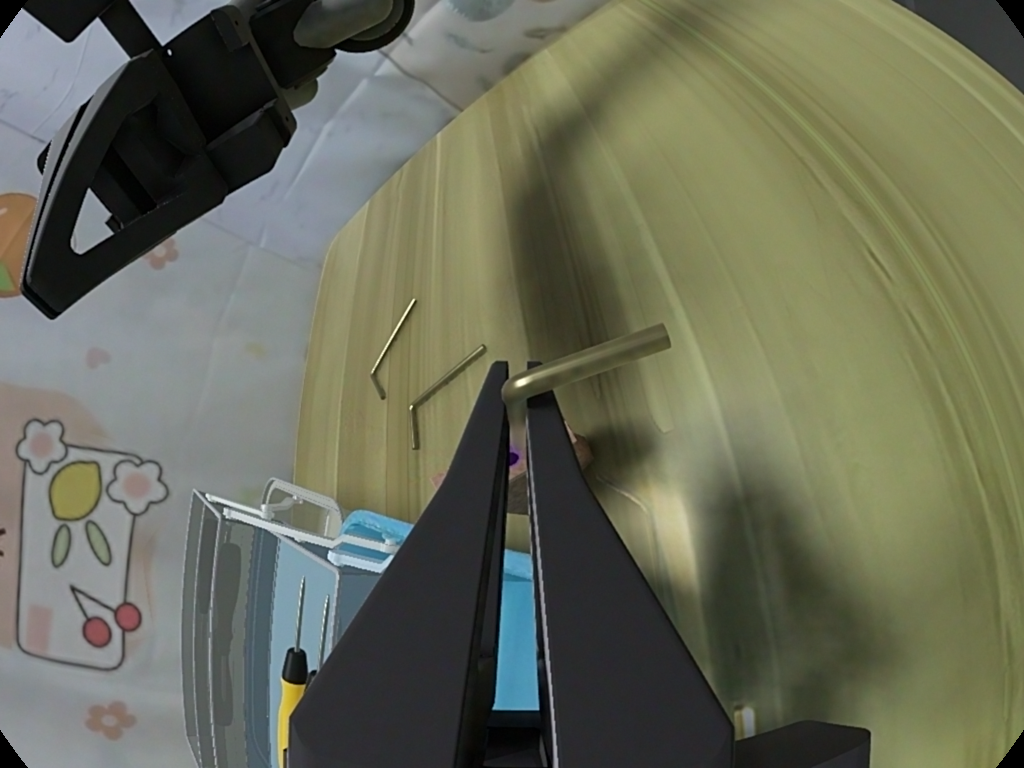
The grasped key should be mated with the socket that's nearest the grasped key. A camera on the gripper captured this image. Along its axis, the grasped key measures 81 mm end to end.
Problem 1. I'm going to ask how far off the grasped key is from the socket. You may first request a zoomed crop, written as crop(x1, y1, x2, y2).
crop(470, 400, 570, 500)
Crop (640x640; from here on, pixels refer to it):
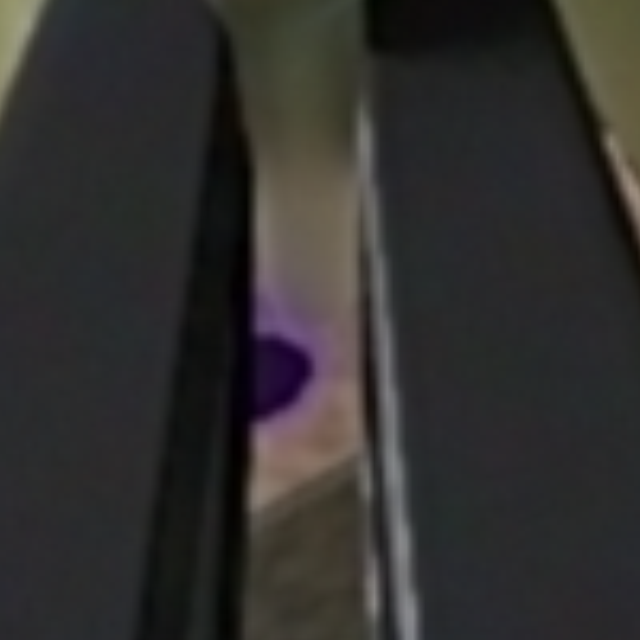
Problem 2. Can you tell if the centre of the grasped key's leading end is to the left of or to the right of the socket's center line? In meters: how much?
0.0036 m right
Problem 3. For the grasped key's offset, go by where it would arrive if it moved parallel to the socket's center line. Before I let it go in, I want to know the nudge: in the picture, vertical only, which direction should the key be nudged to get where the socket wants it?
Down
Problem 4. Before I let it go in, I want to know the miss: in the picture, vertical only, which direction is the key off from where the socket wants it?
Up
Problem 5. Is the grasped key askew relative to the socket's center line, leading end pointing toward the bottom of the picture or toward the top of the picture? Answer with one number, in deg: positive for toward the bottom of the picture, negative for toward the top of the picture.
2
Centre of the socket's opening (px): x=246, y=357
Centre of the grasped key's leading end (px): x=313, y=285
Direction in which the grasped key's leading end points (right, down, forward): [0.02, 0.28, 0.96]
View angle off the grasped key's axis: 8 degrees
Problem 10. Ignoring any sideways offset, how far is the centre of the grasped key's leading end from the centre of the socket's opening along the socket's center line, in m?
Unclear when looking along the axis: probably 0.0000 to 0.0100 m. A look from the side would settle it.
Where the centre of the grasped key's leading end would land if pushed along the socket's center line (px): x=314, y=292
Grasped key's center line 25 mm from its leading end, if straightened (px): x=305, y=230
